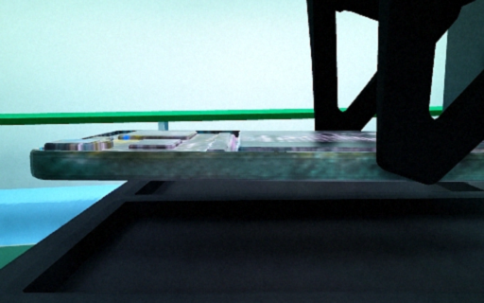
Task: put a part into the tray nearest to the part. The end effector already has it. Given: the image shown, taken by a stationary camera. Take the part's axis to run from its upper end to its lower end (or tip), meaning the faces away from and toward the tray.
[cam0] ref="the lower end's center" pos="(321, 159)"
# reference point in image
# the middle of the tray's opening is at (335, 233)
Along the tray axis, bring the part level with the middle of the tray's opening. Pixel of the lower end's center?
(319, 233)

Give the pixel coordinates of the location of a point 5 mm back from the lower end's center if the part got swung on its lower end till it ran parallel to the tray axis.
(321, 145)

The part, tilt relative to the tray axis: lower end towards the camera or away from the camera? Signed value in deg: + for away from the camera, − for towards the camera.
-1

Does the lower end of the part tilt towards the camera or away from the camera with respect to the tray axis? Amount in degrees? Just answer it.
1° towards

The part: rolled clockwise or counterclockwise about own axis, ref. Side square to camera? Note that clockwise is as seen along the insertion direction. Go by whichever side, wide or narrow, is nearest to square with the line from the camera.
Counterclockwise

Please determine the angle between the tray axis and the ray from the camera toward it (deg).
70

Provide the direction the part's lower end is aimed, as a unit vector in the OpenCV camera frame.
[0.00, 0.99, 0.13]

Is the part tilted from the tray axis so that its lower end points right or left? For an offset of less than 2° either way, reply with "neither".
neither

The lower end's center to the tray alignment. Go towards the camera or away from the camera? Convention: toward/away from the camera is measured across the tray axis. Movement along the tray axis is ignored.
Away

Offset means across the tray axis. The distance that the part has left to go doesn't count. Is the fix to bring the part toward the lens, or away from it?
Away from the lens, 1.7 mm.

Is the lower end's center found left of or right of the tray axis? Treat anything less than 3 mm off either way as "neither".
Left

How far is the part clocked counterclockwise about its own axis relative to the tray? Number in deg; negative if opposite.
1

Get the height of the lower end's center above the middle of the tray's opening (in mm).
26.6

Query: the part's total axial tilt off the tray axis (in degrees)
2
